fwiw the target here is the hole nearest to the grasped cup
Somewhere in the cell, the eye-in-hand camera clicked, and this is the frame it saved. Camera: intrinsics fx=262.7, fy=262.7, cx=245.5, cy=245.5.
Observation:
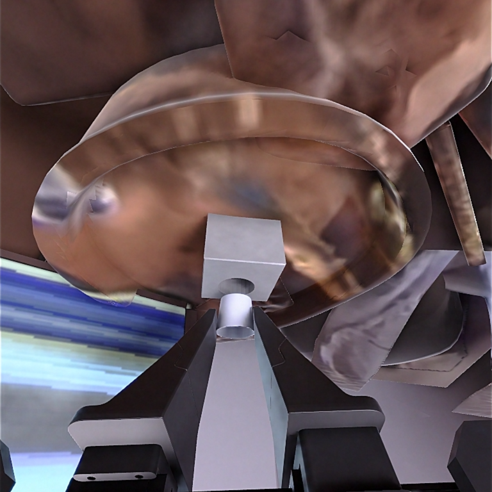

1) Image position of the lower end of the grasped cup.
[236, 299]
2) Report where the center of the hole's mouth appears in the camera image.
[236, 287]
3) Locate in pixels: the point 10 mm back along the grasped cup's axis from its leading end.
[235, 316]
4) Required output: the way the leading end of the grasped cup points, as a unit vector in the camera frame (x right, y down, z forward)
[0.00, -0.81, 0.59]
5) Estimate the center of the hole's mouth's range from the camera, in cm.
15.8 cm
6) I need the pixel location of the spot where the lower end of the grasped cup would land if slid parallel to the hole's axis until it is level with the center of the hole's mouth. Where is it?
[236, 290]
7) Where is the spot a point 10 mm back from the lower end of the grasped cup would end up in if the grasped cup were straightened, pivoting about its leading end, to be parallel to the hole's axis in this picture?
[236, 316]
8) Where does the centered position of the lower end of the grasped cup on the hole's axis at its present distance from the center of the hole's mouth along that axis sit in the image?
[236, 296]
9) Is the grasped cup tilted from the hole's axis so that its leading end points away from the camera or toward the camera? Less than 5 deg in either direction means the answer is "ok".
ok
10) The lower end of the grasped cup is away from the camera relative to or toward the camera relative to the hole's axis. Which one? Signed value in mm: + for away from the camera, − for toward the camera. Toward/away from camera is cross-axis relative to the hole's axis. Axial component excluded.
4
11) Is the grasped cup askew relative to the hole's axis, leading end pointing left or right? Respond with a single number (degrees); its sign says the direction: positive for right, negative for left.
1
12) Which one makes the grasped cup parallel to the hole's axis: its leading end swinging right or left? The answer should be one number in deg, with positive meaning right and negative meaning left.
-1
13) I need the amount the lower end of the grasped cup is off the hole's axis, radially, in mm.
4
